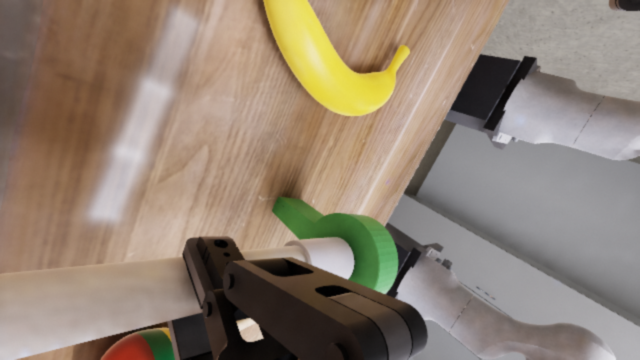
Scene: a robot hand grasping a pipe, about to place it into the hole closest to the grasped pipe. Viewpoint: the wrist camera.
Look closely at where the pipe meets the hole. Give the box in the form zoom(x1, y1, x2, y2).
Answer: zoom(280, 210, 390, 320)
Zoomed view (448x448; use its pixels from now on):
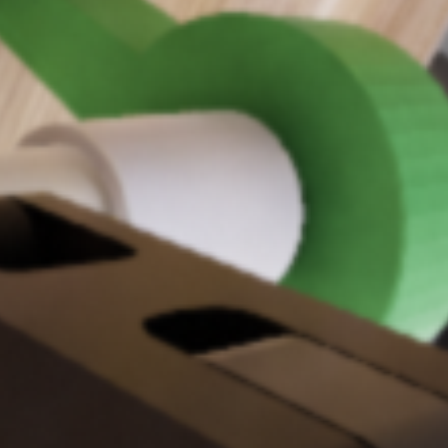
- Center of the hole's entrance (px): (229, 204)
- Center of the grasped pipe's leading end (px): (230, 201)
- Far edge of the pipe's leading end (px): (166, 211)
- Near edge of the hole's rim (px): (304, 192)
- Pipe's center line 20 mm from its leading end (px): (157, 214)
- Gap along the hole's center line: 6 mm
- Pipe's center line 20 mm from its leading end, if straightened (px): (165, 211)
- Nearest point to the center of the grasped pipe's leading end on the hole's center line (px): (211, 207)
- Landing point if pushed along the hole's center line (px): (247, 199)
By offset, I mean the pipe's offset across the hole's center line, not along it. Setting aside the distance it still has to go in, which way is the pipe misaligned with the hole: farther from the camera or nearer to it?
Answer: Nearer
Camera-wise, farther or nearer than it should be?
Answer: Nearer
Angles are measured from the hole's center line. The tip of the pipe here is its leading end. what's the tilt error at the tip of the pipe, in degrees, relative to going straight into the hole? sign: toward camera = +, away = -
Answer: +5°
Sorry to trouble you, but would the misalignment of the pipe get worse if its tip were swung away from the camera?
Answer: No
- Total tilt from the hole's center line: 5°
